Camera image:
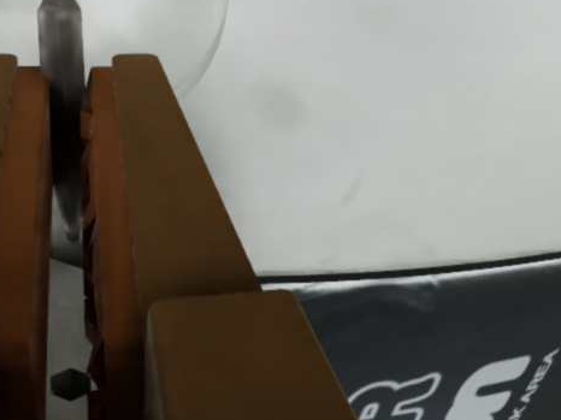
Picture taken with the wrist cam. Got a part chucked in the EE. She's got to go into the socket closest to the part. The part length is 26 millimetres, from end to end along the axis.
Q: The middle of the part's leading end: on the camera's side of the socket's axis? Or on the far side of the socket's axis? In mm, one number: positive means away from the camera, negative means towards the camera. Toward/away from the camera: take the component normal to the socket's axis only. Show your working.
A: Leading end at (73, 238), socket at (70, 384)
Gap along the axis ≈ 23.1 mm
Pushed straight in, it lands at (83, 383)
Its miss has a component of 0.2 px away from the camera
Scale that way ≈ 5.87 px/mm
Offset = 0.2 / 5.87 = 0.0 mm
Answer: 0.0

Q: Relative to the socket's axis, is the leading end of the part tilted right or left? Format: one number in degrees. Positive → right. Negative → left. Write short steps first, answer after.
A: Leading end at (73, 238)
20 mm back along its center line: (62, 59)
If it were straight, that would be at (64, 59)
The difference has a component of 2.1 px left
At about 11.0 px/mm, that's 2.1 / 11.0 = 0.2 mm
Its back end leans asin(0.2 / 20) = 1° that way, so its leading end points right
Answer: 1

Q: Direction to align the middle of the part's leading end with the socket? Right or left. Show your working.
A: Leading end at (73, 238), socket at (70, 384)
Gap along the axis ≈ 23.1 mm
Pushed straight in, it lands at (83, 383)
Its miss has a component of 13.3 px right
Scale that way ≈ 8.23 px/mm
Offset = 13.3 / 8.23 = 1.6 mm
Answer: left
